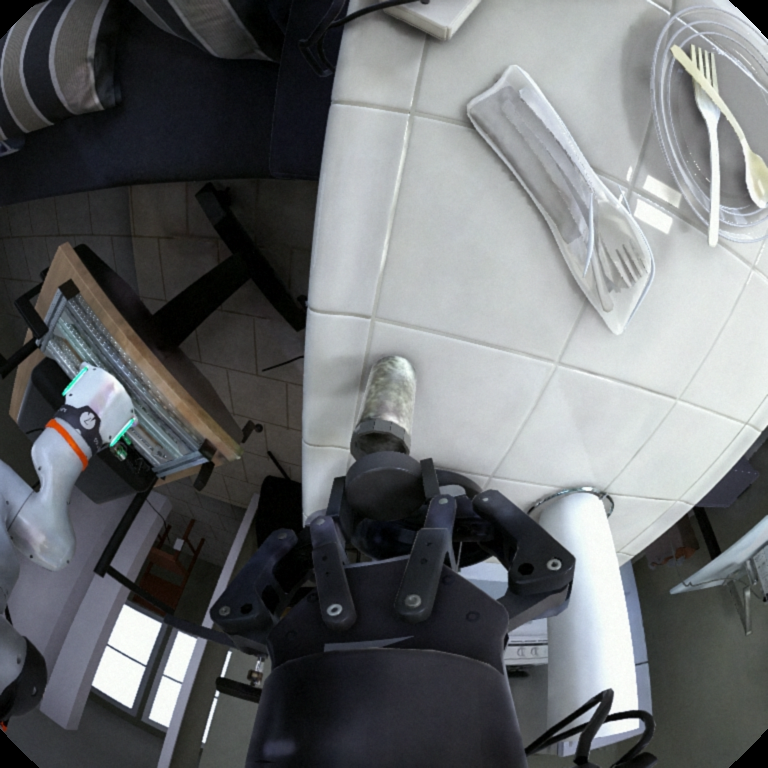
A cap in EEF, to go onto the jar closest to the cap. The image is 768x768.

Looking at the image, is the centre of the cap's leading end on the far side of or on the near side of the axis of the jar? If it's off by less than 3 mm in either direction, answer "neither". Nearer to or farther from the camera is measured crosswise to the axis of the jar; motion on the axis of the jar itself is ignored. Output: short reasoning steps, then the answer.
Leading end at (385, 480), jar at (379, 452)
Gap along the axis ≈ 29.7 mm
Pushed straight on, it lands at (391, 442)
Its miss has a component of 11.6 px to the near side
Scale that way ≈ 1.04 px/mm
Offset = 11.6 / 1.04 = 11.2 mm
So: Near side
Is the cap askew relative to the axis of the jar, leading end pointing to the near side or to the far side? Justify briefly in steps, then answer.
Leading end at (385, 480)
10 mm back along its center line: (386, 493)
If it were straight, that would be at (383, 494)
The difference has a component of 1.3 px to the near side
At about 1.02 px/mm, that's 1.3 / 1.02 = 1.3 mm
Its rear end leans asin(1.3 / 10) = 7° that way, so its leading end points to the far side
So: Far side
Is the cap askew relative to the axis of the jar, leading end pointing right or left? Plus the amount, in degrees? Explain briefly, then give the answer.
Leading end at (385, 480)
10 mm back along its center line: (386, 493)
If it were straight, that would be at (383, 494)
The difference has a component of 3.1 px right
At about 1.82 px/mm, that's 3.1 / 1.82 = 1.7 mm
Its rear end leans asin(1.7 / 10) = 10° that way, so its leading end points left
So: Left, 10°
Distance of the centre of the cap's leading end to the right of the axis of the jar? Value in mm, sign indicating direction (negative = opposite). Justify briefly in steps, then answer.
Leading end at (385, 480), jar at (379, 452)
Gap along the axis ≈ 29.7 mm
Pushed straight on, it lands at (391, 442)
Its miss has a component of 10.2 px right
Scale that way ≈ 1.57 px/mm
Offset = 10.2 / 1.57 = 6.5 mm
So: 6.5
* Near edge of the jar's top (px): (382, 431)
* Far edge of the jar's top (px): (376, 470)
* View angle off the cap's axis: 47°
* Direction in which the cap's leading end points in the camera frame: [-0.06, -0.52, 0.85]
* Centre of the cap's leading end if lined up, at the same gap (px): (372, 489)
